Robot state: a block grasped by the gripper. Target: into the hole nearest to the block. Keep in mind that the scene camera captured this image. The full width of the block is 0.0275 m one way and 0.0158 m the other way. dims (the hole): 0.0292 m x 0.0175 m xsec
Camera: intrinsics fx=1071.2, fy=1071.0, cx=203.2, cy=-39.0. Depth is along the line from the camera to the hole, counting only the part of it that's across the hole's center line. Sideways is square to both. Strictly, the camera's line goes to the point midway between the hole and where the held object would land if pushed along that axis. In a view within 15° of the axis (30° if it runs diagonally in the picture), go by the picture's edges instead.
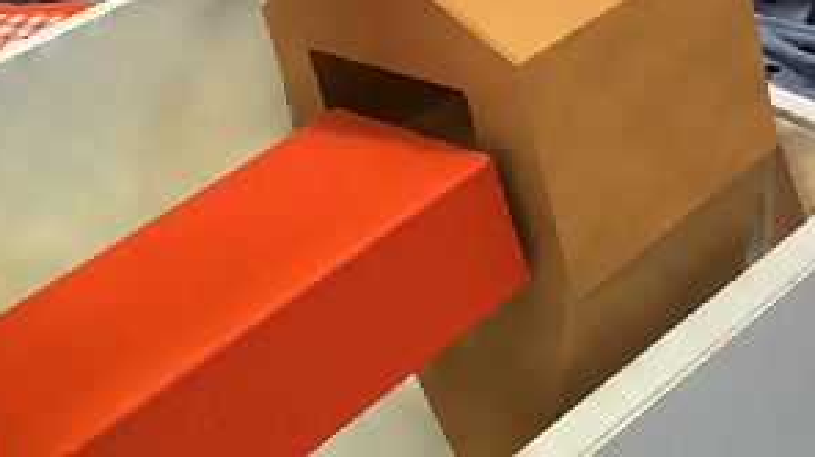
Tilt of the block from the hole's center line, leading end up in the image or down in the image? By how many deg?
up, 1°
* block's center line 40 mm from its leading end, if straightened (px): [131, 379]

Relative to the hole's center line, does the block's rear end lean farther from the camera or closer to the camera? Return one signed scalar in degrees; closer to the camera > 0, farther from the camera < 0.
-1

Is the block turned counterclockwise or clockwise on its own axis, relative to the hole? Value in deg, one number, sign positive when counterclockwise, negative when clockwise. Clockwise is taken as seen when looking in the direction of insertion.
2
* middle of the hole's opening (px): [396, 132]

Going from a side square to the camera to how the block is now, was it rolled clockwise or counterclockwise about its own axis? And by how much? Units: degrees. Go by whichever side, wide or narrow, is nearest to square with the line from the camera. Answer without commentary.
clockwise, 34°
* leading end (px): [427, 186]

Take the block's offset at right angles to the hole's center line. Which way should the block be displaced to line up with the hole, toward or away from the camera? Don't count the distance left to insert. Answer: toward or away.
away

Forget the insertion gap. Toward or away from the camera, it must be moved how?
Away from the camera
